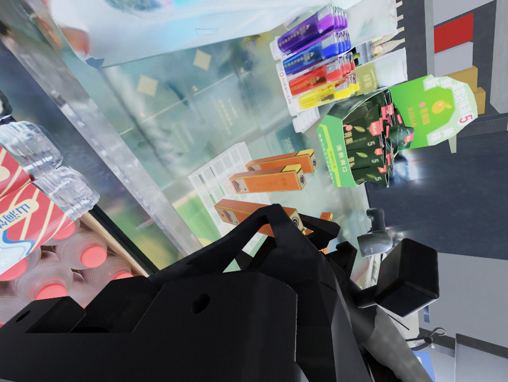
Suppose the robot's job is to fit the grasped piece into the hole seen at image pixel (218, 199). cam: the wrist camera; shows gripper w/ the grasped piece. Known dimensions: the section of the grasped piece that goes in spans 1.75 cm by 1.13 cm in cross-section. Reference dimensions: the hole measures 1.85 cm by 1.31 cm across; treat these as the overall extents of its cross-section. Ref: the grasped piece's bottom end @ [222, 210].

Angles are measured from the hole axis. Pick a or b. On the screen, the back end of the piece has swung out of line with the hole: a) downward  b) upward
a
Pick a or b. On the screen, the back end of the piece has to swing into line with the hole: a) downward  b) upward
b
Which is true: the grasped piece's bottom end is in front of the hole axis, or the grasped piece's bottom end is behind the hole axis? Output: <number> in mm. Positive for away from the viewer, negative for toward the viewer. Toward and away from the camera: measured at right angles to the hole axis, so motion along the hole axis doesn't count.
0
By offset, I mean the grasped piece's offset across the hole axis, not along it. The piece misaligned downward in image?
Yes
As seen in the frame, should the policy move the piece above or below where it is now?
Above
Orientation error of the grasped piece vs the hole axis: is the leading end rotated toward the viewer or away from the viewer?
Away
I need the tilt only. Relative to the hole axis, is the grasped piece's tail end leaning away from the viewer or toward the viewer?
Toward
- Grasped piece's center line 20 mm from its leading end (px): [235, 212]
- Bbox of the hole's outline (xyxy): [209, 187, 227, 212]
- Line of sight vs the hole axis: 40°
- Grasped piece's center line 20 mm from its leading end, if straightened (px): [239, 210]
